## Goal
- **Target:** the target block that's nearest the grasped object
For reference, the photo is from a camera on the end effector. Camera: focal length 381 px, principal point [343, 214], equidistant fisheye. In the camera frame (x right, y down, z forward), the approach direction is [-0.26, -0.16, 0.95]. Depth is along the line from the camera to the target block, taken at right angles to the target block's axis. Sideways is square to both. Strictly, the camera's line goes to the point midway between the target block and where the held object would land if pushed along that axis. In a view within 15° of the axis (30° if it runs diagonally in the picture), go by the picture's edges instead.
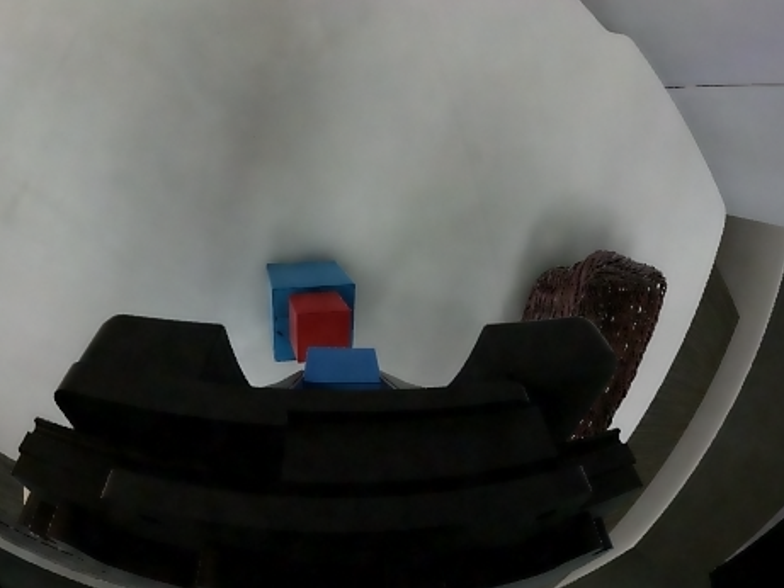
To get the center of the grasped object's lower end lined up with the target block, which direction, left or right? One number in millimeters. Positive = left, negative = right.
-0.9
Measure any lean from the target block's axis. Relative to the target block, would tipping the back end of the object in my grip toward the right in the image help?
Yes
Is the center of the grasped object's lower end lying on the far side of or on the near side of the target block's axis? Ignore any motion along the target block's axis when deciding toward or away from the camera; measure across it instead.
far side
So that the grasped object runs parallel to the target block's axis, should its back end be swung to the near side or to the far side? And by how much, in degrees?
far side, 7°
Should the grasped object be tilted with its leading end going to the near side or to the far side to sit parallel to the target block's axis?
near side
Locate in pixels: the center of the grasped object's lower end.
[340, 374]
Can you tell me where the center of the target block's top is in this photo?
[324, 337]
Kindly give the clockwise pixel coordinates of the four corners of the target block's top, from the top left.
[296, 313], [351, 309], [349, 358], [297, 364]
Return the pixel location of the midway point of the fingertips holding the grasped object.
[337, 378]
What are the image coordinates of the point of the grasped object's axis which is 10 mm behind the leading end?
[340, 386]
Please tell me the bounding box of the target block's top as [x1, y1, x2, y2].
[296, 309, 351, 364]
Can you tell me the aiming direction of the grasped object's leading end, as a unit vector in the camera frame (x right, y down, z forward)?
[-0.01, -0.13, 0.99]
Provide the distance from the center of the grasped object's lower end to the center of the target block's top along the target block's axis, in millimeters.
33.7 mm
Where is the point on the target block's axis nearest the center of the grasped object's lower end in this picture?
[340, 371]
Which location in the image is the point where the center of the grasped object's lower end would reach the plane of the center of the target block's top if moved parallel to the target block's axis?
[323, 340]
